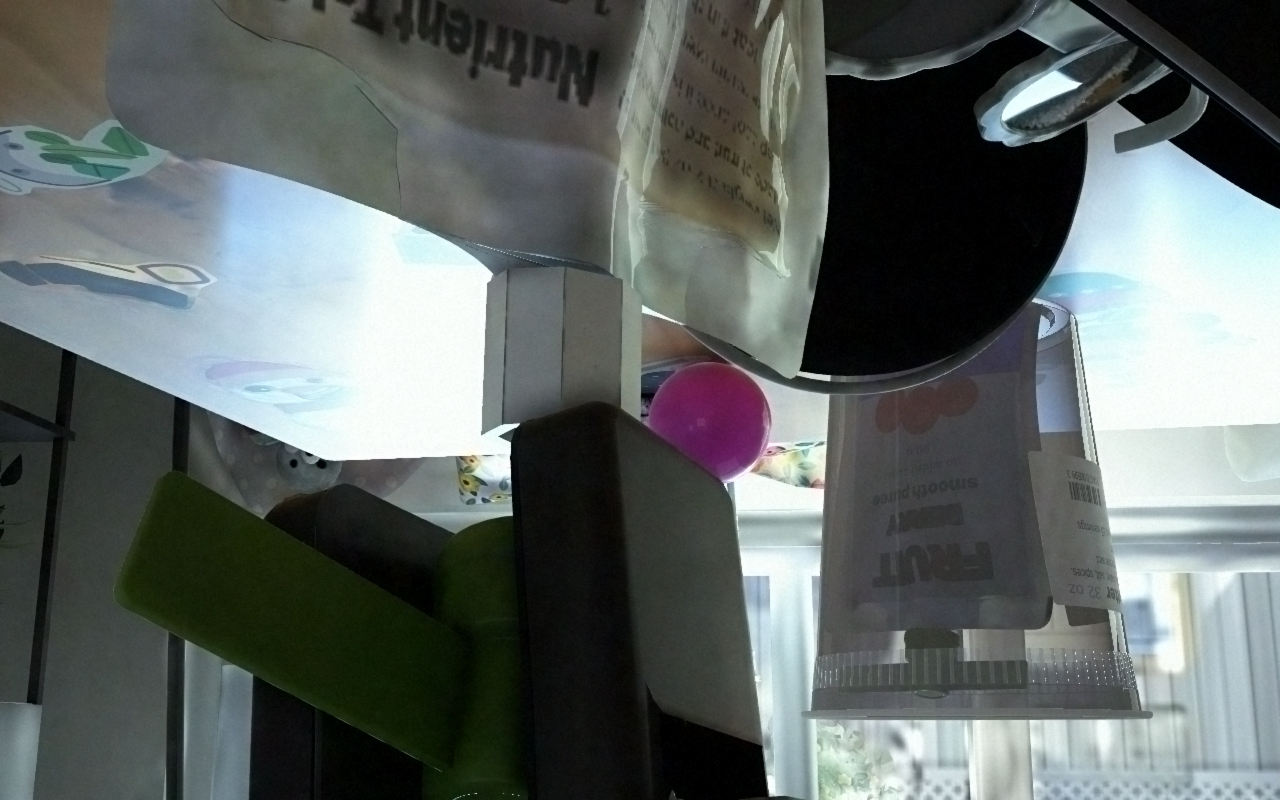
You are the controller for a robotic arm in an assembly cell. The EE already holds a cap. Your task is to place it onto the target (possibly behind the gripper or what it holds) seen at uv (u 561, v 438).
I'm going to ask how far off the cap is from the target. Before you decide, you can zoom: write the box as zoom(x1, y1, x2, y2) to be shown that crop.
zoom(280, 190, 890, 800)
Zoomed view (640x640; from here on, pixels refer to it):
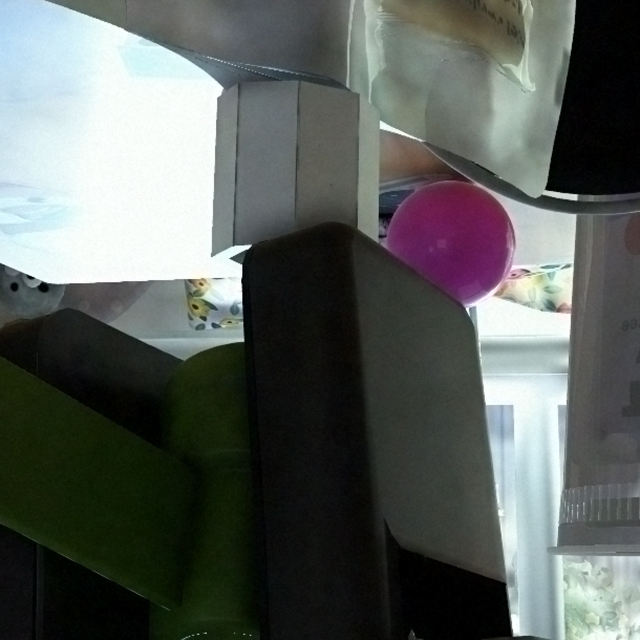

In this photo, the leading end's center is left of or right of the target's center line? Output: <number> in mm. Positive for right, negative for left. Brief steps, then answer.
Leading end at (288, 404), target at (294, 260)
Gap along the axis ≈ 10.8 mm
Pushed straight on, it lands at (291, 262)
Its miss has a component of 3.8 px left
Scale that way ≈ 13.22 px/mm
Offset = 3.8 / 13.22 = 0.3 mm
So: -0.3

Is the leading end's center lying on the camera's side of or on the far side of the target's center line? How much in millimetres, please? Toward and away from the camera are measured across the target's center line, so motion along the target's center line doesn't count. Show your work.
Leading end at (288, 404), target at (294, 260)
Gap along the axis ≈ 10.8 mm
Pushed straight on, it lands at (291, 262)
Its miss has a component of 1.9 px away from the camera
Scale that way ≈ 2.67 px/mm
Offset = 1.9 / 2.67 = 0.7 mm
So: Far side, 0.7 mm

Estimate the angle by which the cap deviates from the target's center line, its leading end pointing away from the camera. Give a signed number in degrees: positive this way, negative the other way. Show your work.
If it were straight, the cap would be seen about 84° from end-on
It's seen about 60° from end-on
Its rear end leans 84 - 60 = 24° towards the camera, so its leading end points away from the camera
So: 24

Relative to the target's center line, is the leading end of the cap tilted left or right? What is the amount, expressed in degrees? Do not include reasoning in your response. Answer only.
Right, 8°

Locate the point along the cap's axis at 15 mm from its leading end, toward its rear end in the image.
(252, 592)

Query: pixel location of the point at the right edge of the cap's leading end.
(409, 421)

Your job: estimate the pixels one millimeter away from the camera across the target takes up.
2.7

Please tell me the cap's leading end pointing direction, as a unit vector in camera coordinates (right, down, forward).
[0.12, -0.78, 0.61]

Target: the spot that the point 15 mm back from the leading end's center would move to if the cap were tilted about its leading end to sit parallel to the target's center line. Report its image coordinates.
(283, 612)
